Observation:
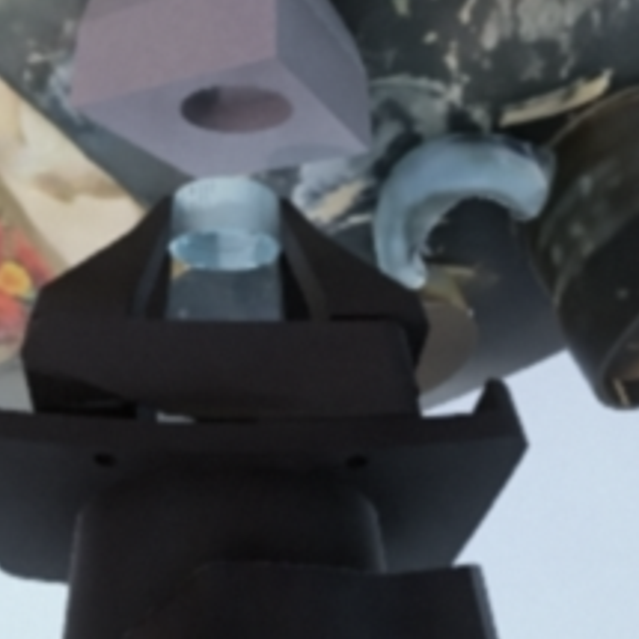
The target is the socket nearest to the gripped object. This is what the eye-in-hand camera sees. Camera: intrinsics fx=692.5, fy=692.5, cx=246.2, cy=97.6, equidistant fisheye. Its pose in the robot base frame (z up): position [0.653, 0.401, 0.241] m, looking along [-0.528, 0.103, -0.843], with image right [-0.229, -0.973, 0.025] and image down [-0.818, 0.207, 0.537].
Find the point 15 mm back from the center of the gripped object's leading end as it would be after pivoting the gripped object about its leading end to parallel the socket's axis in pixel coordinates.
(224, 249)
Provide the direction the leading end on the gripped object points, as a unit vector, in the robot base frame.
[0.38, -0.10, -0.92]
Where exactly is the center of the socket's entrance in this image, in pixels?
(236, 111)
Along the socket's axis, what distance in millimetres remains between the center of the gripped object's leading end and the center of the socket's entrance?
25.6 mm
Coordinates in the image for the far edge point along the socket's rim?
(235, 133)
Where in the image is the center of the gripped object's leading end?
(225, 199)
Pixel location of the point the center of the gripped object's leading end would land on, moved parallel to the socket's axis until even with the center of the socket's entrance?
(226, 118)
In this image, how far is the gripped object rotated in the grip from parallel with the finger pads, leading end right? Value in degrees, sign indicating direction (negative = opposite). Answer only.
0
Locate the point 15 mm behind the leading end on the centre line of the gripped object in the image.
(225, 247)
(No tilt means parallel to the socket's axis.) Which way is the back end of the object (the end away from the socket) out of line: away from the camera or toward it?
Toward it
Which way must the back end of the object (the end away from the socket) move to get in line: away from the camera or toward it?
Away from the camera
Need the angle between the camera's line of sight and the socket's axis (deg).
65°
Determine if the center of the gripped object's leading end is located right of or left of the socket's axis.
left
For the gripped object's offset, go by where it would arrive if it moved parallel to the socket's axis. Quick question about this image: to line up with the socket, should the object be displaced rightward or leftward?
It should be displaced rightward.
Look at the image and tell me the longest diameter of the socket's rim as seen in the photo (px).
114 px
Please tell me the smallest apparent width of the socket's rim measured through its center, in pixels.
48 px
